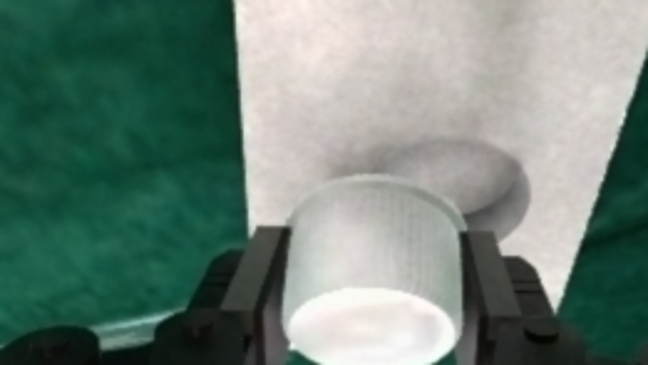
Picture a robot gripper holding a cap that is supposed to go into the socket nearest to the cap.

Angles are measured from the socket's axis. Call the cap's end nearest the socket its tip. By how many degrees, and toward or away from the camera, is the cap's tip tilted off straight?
6 degrees, toward the camera.
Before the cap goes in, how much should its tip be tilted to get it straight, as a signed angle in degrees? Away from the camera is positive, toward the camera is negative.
+6°
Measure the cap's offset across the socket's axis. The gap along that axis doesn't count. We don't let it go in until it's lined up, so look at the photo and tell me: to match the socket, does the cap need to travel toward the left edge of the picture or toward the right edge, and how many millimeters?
Toward the right edge, 14.2 mm
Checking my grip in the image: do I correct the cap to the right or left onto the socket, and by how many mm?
Right, 14.2 mm
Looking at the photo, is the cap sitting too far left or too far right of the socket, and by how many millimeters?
Too far left, 14.2 mm
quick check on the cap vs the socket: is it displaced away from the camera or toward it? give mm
toward the camera, 7.4 mm
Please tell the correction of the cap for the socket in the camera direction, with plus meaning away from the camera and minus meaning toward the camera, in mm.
+7.4 mm
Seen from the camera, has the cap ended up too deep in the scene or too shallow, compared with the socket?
Too shallow
